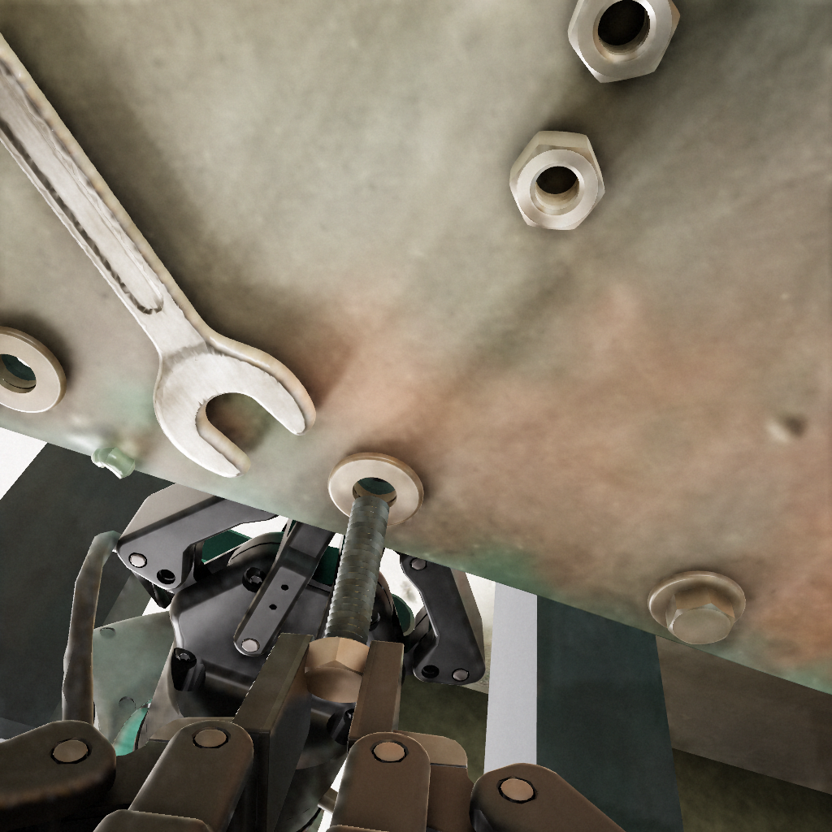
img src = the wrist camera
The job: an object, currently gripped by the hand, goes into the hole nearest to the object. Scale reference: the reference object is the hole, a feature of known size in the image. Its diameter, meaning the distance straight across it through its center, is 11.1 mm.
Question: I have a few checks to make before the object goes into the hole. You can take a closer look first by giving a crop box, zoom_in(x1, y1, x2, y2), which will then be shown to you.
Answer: zoom_in(290, 450, 480, 640)
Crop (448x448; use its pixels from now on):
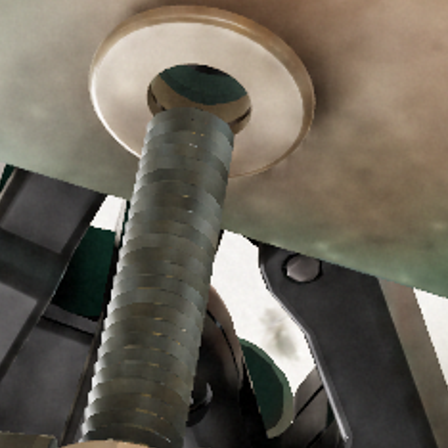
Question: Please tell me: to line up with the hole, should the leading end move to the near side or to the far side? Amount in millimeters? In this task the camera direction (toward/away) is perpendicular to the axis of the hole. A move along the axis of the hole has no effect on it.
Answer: Far side, 0.7 mm
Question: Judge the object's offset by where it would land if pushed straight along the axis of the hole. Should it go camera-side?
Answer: No.
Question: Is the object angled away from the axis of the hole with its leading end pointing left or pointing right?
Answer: Left
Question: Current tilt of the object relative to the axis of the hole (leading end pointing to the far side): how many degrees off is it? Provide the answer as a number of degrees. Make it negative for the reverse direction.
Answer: -5
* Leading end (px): (191, 131)
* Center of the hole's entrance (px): (199, 102)
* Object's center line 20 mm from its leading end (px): (160, 292)
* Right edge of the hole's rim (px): (251, 115)
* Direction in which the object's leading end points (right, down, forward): [0.10, -0.67, 0.73]
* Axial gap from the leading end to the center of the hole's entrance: 5.1 mm
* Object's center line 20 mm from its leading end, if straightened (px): (153, 278)
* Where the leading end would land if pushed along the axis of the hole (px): (200, 97)
